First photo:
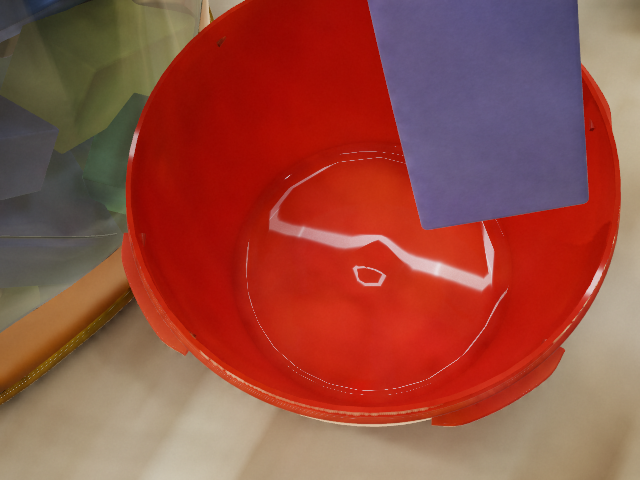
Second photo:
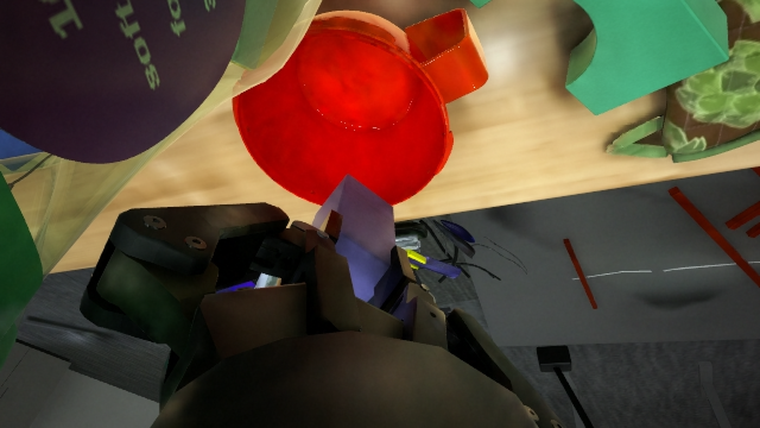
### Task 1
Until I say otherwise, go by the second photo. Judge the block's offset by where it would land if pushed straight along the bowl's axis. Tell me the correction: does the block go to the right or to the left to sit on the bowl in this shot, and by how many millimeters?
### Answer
To the left, 20 millimeters
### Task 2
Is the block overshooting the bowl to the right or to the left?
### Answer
right
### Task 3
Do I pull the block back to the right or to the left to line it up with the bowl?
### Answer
left
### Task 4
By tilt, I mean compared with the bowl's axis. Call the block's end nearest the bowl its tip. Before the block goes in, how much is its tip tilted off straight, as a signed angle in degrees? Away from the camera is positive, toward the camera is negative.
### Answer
+24°
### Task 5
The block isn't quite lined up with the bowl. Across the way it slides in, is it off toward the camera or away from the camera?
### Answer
away
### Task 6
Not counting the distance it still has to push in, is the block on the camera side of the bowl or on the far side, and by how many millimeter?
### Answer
On the far side, 28 mm.
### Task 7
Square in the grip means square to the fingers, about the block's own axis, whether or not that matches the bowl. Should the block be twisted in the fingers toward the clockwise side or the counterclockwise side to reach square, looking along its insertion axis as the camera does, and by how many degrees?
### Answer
the counterclockwise side, 7 degrees
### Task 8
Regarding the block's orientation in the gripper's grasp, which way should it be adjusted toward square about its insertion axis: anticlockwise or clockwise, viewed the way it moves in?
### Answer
Anticlockwise
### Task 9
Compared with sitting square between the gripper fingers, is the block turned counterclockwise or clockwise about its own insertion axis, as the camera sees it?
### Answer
Clockwise
